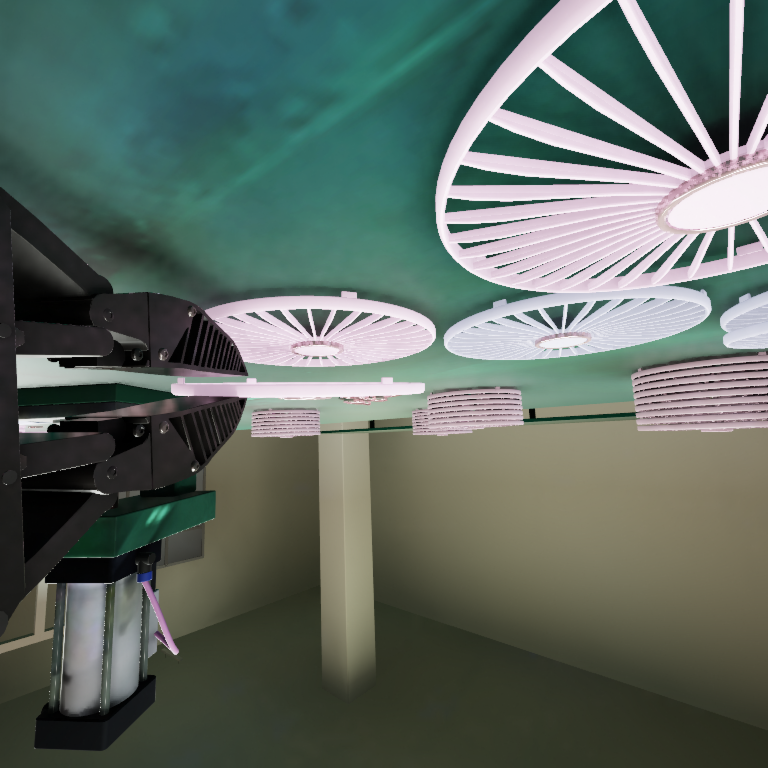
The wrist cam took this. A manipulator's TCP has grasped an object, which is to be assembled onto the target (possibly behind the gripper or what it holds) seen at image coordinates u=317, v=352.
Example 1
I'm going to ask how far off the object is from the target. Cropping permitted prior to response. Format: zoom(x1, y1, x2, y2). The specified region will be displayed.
zoom(110, 200, 460, 550)
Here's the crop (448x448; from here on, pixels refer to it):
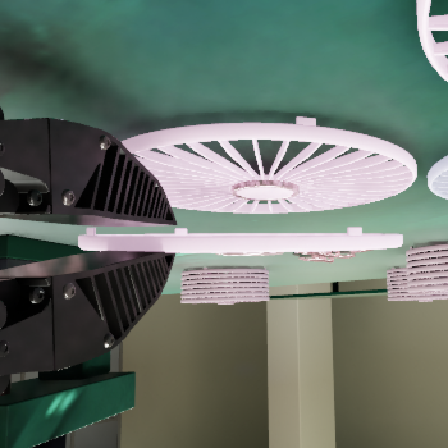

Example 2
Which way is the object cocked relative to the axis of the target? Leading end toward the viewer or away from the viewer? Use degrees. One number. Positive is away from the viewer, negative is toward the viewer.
-8
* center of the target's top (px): (265, 194)
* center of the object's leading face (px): (249, 227)
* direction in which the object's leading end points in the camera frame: [0.00, -1.00, -0.01]
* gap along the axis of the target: 15.4 mm
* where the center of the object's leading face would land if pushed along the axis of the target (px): (249, 195)
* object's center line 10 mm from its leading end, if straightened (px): (250, 249)
